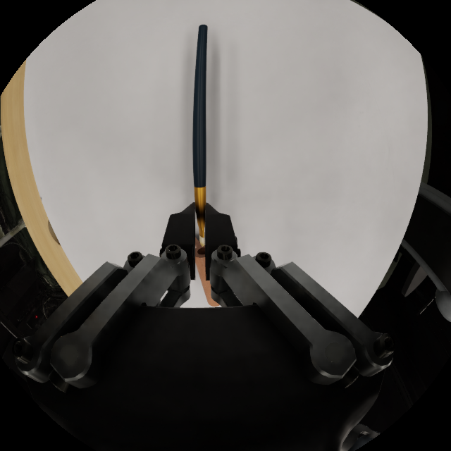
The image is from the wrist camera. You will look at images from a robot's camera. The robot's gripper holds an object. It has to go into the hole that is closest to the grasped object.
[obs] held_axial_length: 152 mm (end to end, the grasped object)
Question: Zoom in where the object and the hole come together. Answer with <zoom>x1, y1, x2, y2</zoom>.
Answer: <zoom>150, 190, 250, 290</zoom>
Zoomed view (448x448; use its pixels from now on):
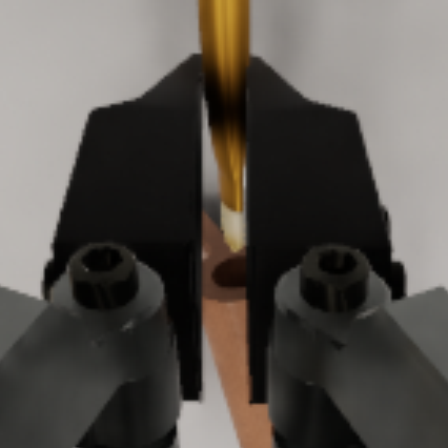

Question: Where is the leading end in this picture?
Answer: (234, 250)

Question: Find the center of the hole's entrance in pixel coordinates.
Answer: (237, 271)

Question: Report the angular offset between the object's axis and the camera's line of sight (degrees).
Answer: 56 degrees

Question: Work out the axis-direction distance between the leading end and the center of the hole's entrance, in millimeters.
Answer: 3.0 mm

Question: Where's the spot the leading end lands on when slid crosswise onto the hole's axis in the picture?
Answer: (233, 256)

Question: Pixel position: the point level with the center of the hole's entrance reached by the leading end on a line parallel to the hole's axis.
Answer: (237, 265)

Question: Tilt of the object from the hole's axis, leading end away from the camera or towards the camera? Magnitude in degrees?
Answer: 0 degrees

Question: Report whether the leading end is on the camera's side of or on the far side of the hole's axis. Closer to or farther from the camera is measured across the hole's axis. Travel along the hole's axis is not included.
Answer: Far side

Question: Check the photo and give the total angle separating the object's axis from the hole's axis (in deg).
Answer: 8 degrees
